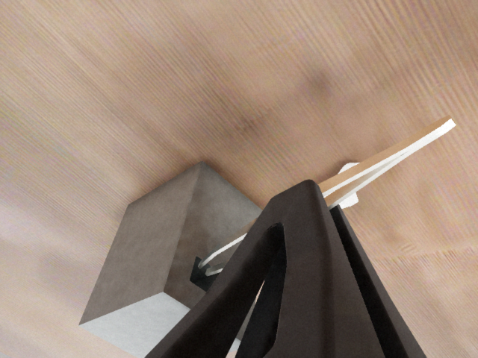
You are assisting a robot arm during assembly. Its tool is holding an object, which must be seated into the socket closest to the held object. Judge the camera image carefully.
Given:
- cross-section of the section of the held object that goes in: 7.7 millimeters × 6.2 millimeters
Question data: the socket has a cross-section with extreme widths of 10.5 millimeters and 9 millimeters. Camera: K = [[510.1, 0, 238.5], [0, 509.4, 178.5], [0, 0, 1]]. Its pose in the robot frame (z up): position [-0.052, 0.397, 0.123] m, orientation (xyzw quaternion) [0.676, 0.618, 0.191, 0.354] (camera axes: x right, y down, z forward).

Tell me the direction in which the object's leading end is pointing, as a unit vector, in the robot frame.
[0.56, -0.81, 0.16]
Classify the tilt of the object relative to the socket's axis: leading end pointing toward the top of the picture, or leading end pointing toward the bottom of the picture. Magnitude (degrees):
7° down
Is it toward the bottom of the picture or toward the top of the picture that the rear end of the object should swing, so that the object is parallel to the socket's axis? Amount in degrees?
7° down
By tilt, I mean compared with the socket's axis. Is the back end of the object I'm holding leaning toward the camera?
No.
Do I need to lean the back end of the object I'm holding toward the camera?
Yes.
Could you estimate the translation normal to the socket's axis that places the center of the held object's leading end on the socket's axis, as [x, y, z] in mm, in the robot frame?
[1.9, 1.3, 0.9]
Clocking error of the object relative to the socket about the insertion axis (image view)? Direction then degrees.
CW 15 deg
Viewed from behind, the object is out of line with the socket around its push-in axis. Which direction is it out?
Clockwise
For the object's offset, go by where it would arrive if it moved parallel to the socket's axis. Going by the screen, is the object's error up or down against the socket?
The error is up on the screen.
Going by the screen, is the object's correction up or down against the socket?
The correction is down on the screen.
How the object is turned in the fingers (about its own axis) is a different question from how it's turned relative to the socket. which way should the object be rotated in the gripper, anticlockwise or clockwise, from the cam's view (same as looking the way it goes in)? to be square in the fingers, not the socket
anticlockwise
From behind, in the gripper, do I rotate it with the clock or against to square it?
against
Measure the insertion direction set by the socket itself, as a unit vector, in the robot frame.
[0.56, -0.83, 0.00]
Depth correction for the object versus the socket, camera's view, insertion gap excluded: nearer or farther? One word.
farther
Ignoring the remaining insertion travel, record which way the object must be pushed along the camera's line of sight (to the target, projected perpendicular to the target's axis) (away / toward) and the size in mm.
Away, 0.9 mm
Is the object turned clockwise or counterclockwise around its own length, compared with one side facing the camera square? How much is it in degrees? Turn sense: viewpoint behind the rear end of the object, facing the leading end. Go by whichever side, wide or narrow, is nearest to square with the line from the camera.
24° counterclockwise
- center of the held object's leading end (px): [203, 268]
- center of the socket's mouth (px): [205, 276]
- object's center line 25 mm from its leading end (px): [265, 232]
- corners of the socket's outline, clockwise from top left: [196, 255], [220, 272], [214, 297], [189, 280]
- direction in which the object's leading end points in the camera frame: [-0.72, 0.50, 0.48]
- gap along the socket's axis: 1.4 mm
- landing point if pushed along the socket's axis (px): [200, 270]
